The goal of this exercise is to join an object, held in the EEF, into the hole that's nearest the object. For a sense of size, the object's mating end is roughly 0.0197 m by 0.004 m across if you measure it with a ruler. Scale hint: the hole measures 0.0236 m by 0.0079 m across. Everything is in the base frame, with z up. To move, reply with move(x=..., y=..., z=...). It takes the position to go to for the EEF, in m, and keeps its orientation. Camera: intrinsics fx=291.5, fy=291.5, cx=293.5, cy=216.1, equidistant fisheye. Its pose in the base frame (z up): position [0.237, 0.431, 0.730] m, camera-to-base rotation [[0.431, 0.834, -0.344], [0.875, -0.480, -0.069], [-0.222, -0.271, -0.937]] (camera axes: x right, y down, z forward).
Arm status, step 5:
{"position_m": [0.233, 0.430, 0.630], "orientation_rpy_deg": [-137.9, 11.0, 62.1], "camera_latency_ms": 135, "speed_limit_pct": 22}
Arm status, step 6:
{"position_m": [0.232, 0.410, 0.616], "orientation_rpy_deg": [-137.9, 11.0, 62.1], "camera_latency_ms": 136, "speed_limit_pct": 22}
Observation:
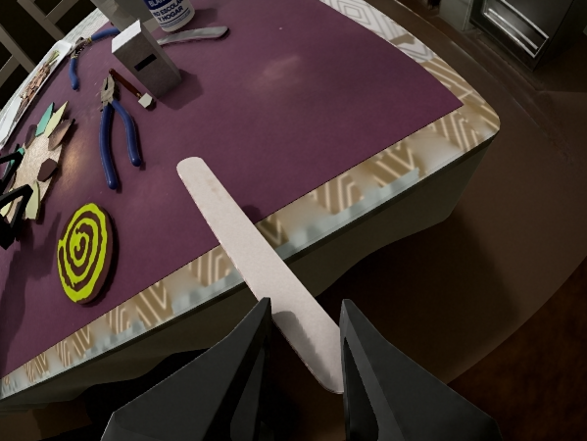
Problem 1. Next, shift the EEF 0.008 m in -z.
move(x=0.232, y=0.410, z=0.608)
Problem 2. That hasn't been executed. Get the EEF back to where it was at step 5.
move(x=0.233, y=0.430, z=0.630)
